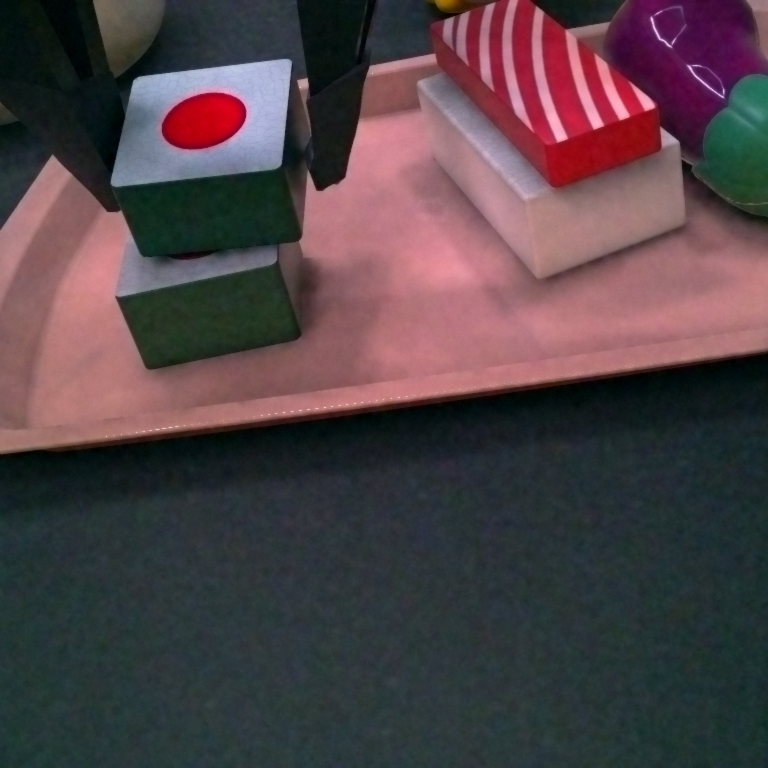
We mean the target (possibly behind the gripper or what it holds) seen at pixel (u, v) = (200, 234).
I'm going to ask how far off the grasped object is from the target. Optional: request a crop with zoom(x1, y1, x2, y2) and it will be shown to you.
zoom(30, 60, 380, 410)
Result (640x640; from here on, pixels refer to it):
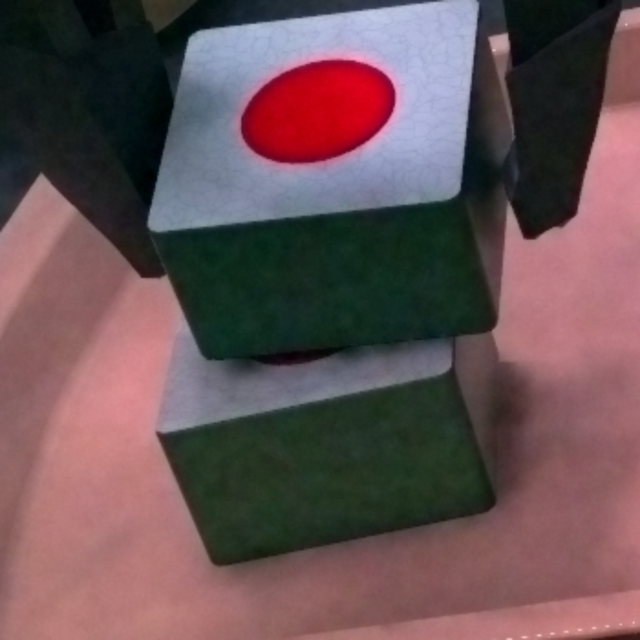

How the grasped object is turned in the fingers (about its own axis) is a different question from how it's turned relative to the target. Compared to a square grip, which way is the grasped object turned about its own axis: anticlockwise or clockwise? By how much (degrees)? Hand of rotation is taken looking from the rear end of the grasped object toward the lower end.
0°

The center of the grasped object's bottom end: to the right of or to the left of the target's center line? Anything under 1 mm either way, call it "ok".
right

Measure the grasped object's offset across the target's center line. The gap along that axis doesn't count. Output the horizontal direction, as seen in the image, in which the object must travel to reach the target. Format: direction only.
left

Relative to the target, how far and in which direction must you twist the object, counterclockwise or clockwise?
Twist it 6° counterclockwise.

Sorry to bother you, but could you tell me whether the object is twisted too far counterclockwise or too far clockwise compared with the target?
Clockwise

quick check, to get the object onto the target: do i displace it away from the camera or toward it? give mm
toward the camera, 4.7 mm

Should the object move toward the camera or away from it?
toward

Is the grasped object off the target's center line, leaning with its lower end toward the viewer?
no

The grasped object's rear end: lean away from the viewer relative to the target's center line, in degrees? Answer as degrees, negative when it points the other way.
-12
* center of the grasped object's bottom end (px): [362, 244]
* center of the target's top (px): [311, 319]
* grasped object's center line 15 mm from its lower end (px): [331, 151]
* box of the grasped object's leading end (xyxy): [199, 131, 515, 365]
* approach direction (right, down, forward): [0.21, 0.76, 0.61]
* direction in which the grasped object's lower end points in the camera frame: [0.15, 0.63, 0.76]
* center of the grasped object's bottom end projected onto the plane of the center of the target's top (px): [374, 279]
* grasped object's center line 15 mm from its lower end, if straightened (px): [326, 137]
